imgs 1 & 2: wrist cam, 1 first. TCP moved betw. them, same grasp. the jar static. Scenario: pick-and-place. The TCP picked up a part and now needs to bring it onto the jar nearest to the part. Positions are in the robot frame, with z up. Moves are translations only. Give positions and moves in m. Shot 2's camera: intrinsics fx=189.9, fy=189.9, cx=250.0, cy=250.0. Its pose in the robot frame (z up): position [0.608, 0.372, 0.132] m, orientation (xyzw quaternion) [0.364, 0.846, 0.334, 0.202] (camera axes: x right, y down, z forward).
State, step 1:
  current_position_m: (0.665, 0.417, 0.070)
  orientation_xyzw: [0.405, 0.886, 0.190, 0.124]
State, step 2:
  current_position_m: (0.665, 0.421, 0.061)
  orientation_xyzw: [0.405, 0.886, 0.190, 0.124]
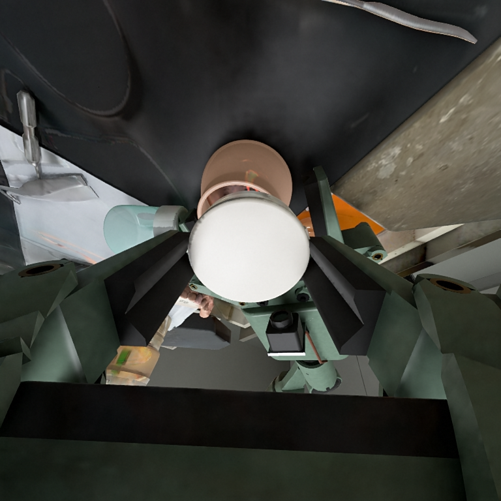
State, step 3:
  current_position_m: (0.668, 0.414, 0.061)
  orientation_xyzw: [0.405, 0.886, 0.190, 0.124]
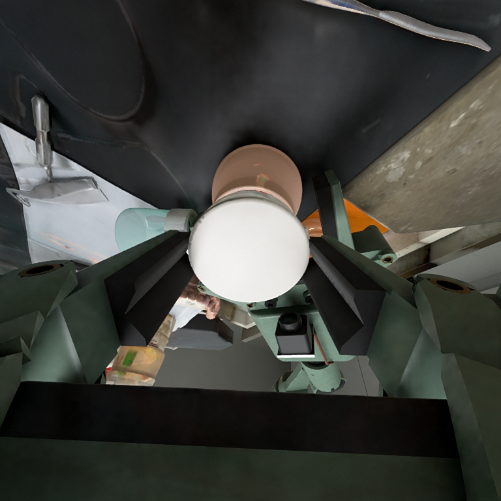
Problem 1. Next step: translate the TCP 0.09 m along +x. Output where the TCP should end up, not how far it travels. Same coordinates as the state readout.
(0.758, 0.414, 0.061)
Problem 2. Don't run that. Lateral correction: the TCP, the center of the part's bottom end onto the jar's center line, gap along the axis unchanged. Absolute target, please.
(0.665, 0.412, 0.061)
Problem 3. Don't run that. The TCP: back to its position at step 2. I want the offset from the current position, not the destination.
(-0.003, 0.007, 0.000)
